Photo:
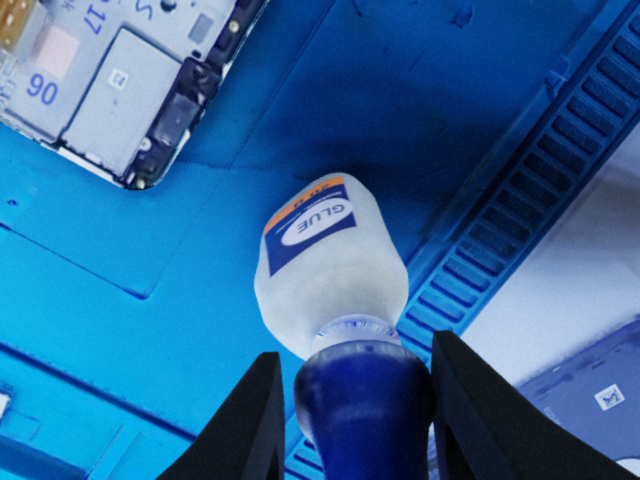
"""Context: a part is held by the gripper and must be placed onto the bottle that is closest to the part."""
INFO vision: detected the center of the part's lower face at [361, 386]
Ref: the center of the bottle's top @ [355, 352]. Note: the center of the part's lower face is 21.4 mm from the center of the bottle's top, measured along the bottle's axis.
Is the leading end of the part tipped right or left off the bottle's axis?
Right
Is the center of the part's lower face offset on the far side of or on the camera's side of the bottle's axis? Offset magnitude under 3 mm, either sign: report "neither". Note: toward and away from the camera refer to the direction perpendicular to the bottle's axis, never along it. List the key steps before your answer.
Leading end at [361, 386], bottle at [355, 352]
Gap along the axis ≈ 21.4 mm
Pushed straight on, it lands at [348, 321]
Its miss has a component of 31.0 px towards the camera
Scale that way ≈ 4.45 px/mm
Offset = 31.0 / 4.45 = 7.0 mm
Answer: Camera's side
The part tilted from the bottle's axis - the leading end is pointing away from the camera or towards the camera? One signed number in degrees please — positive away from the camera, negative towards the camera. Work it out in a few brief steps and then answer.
Leading end at [361, 386]
10 mm back along its center line: [369, 433]
If it were straight, that would be at [369, 424]
The difference has a component of 9.9 px away from the camera
At about 5.36 px/mm, that's 9.9 / 5.36 = 1.8 mm
Its tail end leans asin(1.8 / 10) = 10° that way, so its leading end points towards the camera
Answer: -10
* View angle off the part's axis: 46 deg
